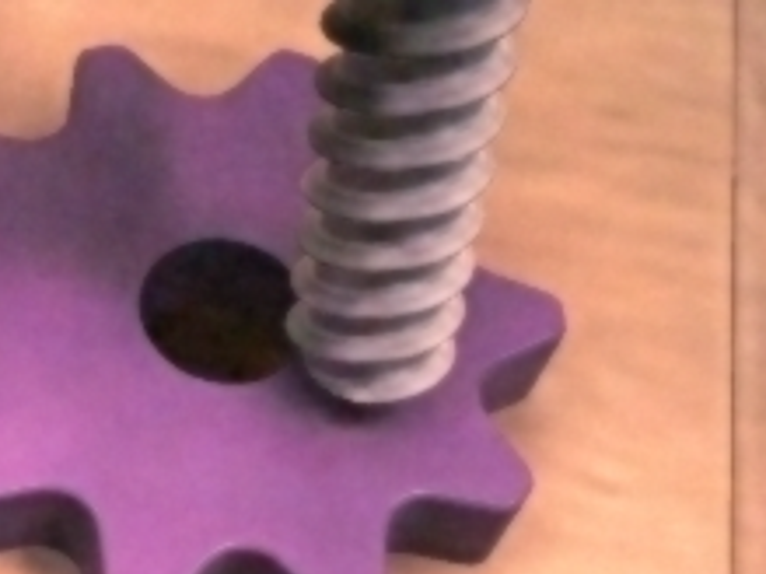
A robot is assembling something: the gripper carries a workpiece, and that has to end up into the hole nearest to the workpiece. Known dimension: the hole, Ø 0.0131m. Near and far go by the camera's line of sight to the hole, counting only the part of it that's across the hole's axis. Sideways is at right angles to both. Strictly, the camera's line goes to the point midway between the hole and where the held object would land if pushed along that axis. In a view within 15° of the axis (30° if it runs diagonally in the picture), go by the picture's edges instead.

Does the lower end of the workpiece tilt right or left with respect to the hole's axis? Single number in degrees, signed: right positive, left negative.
11
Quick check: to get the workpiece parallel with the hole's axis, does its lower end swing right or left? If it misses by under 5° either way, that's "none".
left
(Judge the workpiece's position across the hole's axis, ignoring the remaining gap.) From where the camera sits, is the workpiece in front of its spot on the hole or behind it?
in front
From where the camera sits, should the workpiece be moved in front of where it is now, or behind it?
behind
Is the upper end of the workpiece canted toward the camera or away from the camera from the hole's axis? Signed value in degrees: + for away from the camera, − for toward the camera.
12
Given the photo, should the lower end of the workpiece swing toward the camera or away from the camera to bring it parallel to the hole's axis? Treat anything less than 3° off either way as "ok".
away
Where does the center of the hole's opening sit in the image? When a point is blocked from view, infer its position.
(224, 309)
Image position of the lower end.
(377, 356)
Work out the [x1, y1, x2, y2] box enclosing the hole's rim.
[139, 238, 309, 382]
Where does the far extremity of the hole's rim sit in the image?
(250, 244)
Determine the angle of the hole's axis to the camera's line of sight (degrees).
38
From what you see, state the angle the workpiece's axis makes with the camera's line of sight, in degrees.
50
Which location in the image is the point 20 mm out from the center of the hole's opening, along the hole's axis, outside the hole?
(281, 126)
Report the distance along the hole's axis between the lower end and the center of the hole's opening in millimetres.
2 mm
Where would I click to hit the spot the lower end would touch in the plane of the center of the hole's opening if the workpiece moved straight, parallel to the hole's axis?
(369, 374)
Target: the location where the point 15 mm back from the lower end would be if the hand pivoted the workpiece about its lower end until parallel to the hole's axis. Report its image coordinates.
(436, 226)
